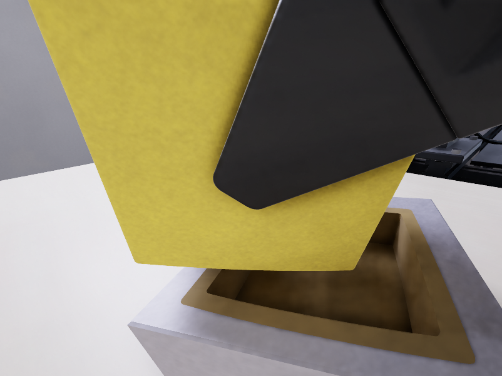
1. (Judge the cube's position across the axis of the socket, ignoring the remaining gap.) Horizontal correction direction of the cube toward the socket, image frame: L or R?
R
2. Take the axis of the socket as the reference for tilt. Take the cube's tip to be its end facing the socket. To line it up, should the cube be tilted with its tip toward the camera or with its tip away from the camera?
Tilt it 7.6° with its tip toward the camera.
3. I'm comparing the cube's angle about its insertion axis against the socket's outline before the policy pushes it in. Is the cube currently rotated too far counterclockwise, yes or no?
Yes.
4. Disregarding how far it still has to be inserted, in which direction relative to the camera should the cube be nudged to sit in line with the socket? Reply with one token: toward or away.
toward
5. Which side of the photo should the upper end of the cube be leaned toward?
The left.
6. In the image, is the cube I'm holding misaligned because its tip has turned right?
No
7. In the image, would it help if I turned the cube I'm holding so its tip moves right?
Yes
